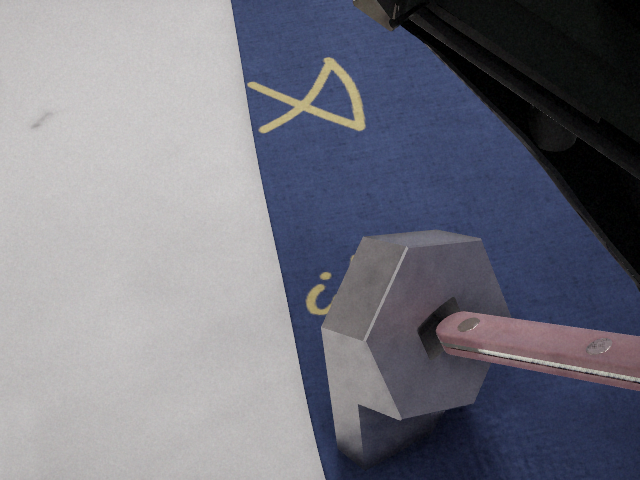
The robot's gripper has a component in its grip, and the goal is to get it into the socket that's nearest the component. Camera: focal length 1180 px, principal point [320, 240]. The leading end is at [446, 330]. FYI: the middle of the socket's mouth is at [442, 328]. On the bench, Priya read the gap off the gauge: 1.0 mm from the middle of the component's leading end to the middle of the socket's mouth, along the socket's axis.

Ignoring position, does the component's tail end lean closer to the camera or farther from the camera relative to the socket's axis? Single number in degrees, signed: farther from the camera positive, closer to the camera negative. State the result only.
-4

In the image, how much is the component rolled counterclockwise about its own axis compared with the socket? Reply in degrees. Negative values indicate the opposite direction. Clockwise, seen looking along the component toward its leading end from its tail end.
-1

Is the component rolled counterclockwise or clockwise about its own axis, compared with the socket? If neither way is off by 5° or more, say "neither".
neither

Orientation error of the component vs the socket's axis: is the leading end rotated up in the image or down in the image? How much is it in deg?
5° down

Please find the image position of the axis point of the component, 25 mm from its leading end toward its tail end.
[508, 341]

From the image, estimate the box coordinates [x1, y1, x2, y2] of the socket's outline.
[415, 294, 468, 363]

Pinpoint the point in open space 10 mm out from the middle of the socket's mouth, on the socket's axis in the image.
[467, 335]

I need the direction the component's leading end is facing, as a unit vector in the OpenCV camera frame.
[-0.57, -0.05, 0.82]

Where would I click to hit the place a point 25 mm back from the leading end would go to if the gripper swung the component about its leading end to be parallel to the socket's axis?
[510, 350]

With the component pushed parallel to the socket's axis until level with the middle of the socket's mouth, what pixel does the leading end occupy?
[443, 330]
